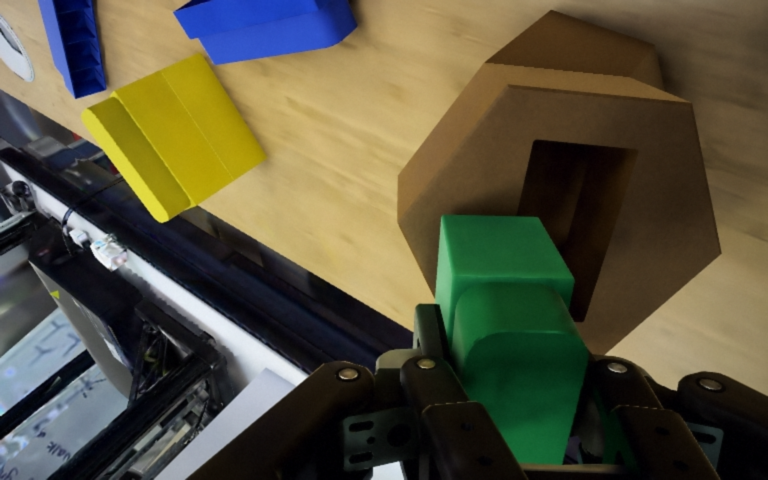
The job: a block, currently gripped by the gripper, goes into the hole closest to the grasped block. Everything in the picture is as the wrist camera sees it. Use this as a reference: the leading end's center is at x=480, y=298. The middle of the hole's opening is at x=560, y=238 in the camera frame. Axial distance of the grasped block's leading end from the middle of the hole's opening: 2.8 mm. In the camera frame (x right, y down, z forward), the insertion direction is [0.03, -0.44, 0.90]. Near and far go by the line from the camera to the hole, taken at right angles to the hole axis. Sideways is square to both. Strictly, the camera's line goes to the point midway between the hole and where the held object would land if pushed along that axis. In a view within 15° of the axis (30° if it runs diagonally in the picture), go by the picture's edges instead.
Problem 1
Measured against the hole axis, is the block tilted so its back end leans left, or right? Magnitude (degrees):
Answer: 0.0°
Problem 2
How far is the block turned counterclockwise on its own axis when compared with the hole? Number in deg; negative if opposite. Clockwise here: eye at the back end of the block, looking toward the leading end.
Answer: 4.2
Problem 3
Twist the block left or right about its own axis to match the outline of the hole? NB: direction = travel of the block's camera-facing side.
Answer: right
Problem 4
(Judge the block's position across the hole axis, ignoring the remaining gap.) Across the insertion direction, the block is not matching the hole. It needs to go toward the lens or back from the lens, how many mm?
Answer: Toward the lens, 8.9 mm.
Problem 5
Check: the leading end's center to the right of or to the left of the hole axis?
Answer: left
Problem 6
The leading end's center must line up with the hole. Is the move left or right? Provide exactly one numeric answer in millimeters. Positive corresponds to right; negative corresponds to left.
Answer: 32.1
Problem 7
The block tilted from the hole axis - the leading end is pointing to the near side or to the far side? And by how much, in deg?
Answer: 0.7° to the near side
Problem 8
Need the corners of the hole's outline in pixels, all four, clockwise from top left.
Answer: x=533, y=139, x=639, y=149, x=583, y=322, x=494, y=314
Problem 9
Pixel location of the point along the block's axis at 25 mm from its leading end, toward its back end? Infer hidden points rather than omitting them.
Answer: x=492, y=344
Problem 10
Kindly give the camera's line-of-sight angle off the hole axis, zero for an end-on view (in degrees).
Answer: 31.0
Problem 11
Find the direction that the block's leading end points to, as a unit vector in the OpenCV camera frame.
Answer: [0.02, -0.45, 0.89]
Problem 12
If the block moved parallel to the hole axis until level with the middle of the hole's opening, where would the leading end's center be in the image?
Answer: x=479, y=294
